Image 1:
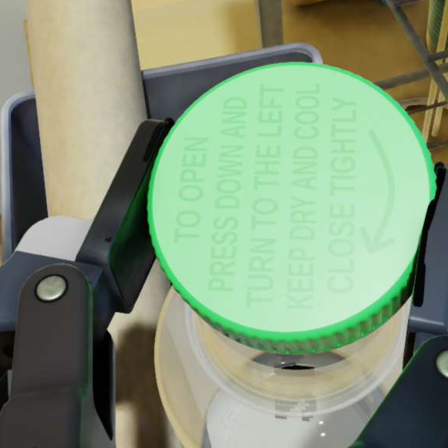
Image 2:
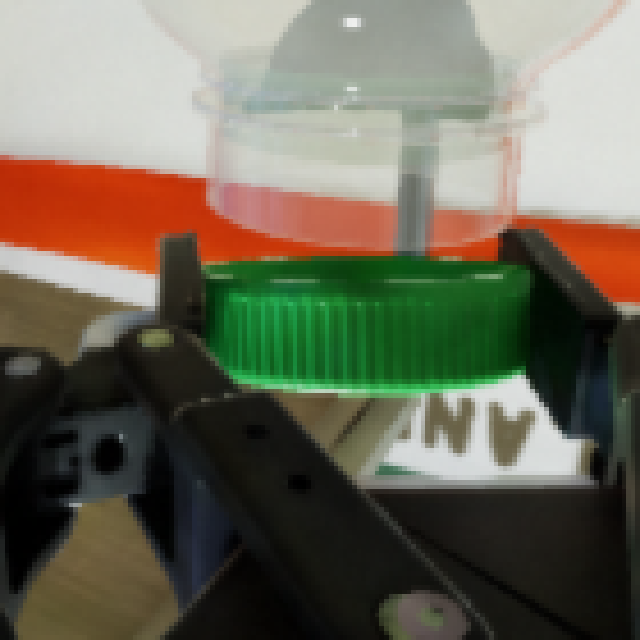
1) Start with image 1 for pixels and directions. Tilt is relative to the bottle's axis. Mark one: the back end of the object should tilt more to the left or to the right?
right
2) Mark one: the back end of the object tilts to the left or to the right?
left
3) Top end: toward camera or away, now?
toward
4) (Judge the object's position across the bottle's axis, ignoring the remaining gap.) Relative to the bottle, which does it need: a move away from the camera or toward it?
toward
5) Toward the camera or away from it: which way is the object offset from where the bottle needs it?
Away
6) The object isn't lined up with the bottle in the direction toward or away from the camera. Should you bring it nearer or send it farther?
Nearer
